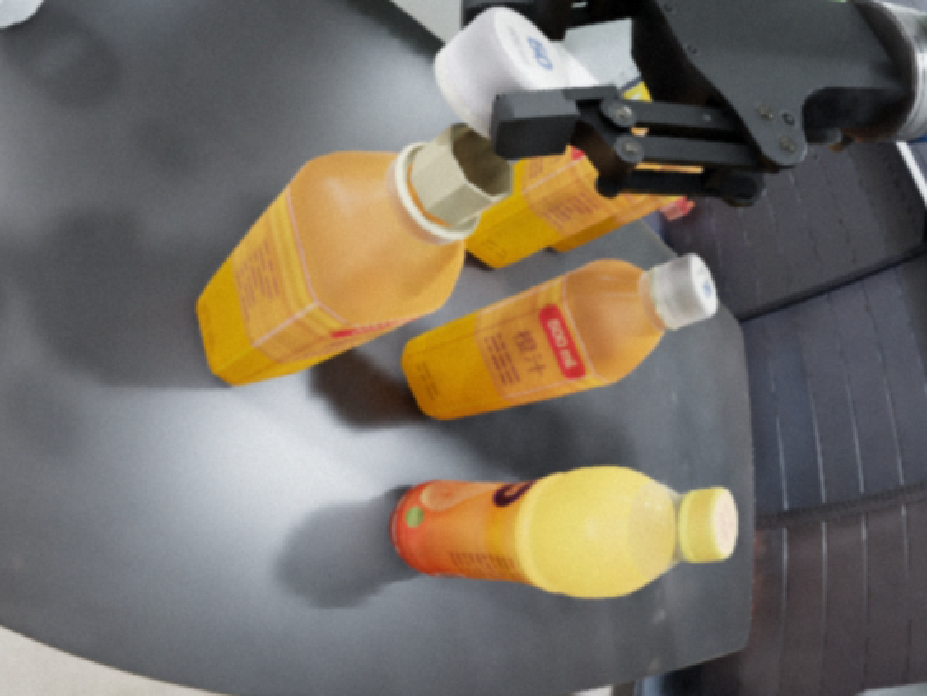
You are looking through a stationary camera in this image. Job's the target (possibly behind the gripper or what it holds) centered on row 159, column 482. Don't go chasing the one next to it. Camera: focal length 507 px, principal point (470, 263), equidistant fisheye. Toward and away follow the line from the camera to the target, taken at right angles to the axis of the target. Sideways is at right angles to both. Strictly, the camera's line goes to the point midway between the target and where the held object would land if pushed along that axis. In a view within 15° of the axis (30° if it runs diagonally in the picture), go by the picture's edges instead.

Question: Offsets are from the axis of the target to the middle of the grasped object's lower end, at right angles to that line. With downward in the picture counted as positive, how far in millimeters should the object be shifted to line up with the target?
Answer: +15.8 mm
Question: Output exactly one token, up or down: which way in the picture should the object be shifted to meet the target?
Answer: down
